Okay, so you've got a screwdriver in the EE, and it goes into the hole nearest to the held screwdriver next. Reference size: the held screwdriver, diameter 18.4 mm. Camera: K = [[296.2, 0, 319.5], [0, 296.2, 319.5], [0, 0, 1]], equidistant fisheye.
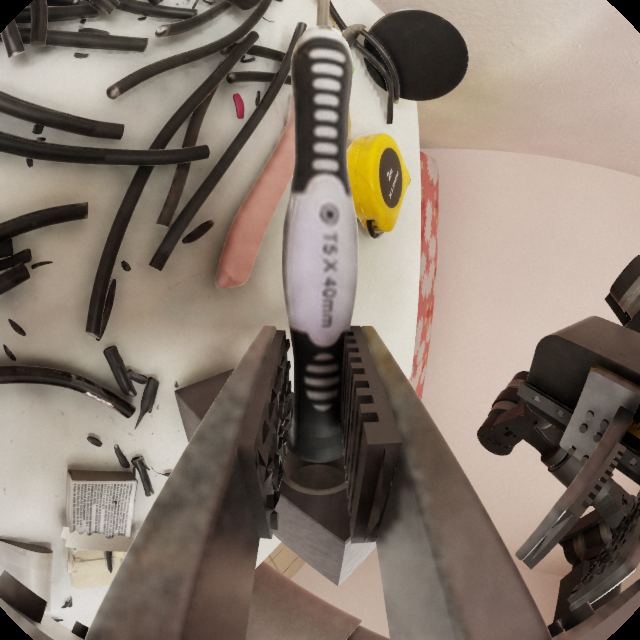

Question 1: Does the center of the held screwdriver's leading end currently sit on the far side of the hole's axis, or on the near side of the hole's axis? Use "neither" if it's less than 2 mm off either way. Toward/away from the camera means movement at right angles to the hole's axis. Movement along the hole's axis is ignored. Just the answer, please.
far side
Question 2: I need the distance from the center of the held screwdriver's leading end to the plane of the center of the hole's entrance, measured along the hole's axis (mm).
5.3
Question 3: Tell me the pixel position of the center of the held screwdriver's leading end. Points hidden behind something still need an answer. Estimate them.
(318, 443)
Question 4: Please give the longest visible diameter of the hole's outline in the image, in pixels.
71
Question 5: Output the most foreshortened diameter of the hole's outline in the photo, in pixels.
49
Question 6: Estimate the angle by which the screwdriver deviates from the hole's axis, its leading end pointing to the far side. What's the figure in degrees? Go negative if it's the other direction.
-1
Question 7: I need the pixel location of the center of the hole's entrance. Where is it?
(318, 462)
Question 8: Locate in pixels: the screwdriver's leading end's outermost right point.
(352, 443)
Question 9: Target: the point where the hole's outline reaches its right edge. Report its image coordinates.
(354, 462)
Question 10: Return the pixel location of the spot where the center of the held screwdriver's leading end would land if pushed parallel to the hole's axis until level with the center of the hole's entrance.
(318, 456)
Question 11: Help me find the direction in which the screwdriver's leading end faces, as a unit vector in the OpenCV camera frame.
[-0.01, 0.95, 0.30]
